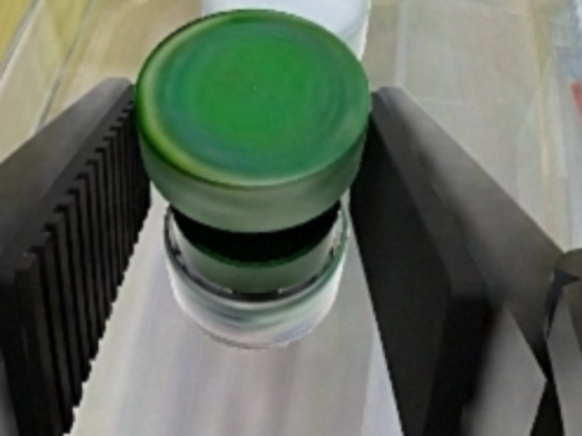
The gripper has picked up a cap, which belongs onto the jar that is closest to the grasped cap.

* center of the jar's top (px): x=255, y=192
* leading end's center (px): x=252, y=137
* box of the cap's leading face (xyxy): [141, 57, 362, 233]
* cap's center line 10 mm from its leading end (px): x=252, y=94
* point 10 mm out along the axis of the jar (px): x=255, y=155
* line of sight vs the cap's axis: 37 deg
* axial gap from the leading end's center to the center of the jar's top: 11.1 mm
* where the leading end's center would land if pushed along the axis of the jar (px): x=252, y=178
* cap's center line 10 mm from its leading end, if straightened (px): x=251, y=94
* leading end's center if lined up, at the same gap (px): x=255, y=151
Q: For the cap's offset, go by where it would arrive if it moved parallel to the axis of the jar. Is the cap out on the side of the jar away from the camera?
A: Yes
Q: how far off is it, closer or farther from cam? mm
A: farther, 2.7 mm
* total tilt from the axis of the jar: 1 deg
